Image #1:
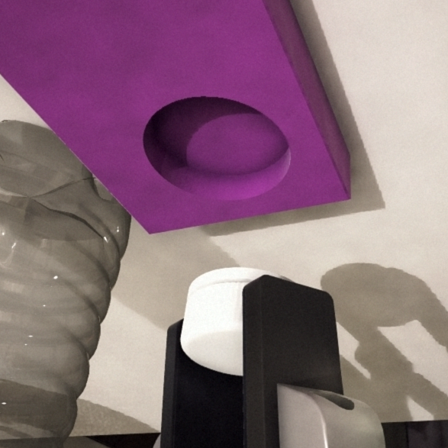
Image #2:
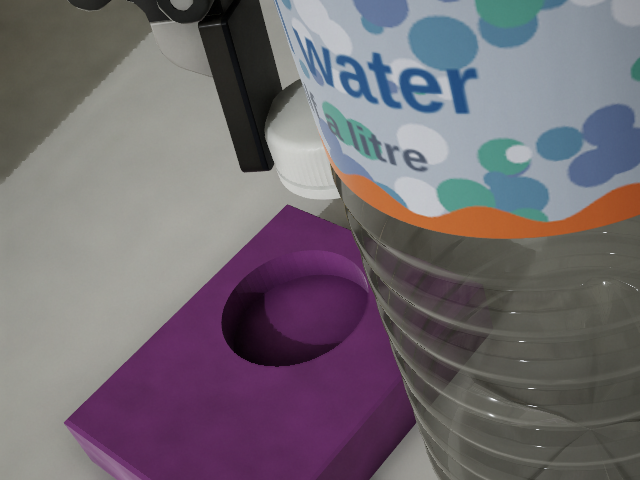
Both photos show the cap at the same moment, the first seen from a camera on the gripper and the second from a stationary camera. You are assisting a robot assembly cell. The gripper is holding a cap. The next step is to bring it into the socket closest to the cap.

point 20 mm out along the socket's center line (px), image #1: (203, 218)
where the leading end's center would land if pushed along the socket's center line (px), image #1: (258, 219)
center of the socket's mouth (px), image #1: (216, 153)
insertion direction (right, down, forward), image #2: [0.26, 0.70, 0.67]
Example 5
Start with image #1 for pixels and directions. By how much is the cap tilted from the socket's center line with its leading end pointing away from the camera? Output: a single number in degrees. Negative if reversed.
0
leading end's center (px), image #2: (341, 155)
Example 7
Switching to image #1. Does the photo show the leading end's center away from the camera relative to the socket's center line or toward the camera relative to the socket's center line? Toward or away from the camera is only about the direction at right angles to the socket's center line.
away
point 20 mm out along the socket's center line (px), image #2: (269, 247)
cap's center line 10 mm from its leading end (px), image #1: (244, 335)
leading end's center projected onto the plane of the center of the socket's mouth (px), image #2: (366, 231)
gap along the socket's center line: 25.2 mm
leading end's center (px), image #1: (248, 298)
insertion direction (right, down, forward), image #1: [0.09, -0.78, 0.62]
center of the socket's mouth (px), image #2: (294, 305)
